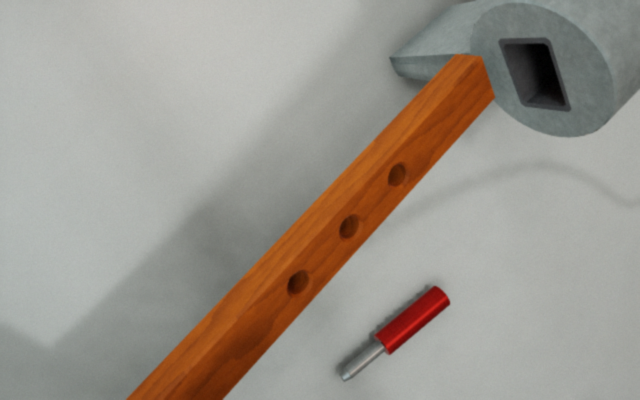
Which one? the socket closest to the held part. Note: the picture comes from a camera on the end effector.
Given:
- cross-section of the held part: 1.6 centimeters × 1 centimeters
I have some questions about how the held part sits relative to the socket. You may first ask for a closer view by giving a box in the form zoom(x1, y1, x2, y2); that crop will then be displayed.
zoom(300, 0, 630, 330)
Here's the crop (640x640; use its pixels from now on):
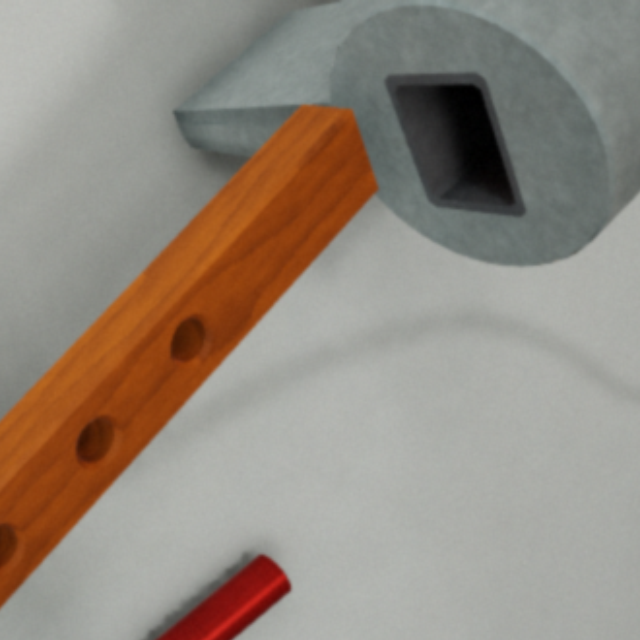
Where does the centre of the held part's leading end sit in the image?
x=342, y=145
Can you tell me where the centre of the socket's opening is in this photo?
x=454, y=145
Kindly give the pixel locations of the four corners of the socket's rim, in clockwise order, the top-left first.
x=392, y=85, x=479, y=83, x=517, y=207, x=433, y=198
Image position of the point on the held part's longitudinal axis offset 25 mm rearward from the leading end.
x=241, y=254
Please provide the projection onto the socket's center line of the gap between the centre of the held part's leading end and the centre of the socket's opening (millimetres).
8.4 mm
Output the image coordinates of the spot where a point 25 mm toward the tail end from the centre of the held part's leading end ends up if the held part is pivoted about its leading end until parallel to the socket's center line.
x=232, y=246
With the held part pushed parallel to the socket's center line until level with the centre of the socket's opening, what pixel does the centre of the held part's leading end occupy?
x=377, y=113
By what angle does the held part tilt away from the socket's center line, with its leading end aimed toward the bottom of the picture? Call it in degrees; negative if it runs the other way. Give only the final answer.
-4
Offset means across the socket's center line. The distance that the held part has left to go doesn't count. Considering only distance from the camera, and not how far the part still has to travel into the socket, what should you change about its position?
Move it closer to the camera
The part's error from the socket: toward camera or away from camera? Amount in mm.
Away from camera, 7.1 mm.
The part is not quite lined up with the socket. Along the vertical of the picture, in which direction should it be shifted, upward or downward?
Downward
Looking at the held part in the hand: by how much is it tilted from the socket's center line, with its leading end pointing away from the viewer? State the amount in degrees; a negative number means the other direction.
1
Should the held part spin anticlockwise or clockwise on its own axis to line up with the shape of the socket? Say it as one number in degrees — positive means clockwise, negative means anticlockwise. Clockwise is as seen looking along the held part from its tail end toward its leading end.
-7
